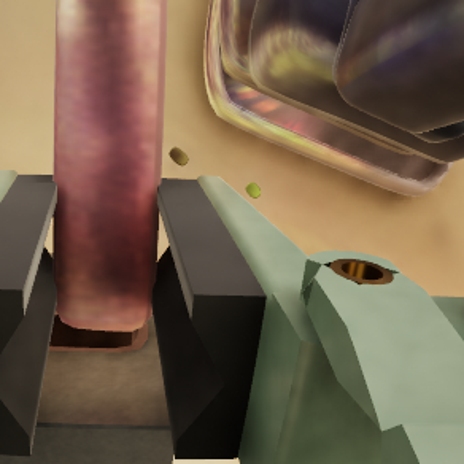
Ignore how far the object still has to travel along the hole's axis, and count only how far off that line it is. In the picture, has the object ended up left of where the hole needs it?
No

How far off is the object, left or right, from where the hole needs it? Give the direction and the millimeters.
3.6 mm right

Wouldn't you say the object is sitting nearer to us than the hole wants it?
Yes

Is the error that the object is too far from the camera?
No

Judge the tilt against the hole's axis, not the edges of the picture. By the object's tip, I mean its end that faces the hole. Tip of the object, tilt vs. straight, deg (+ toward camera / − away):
13.6°

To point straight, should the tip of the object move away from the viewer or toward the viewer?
away
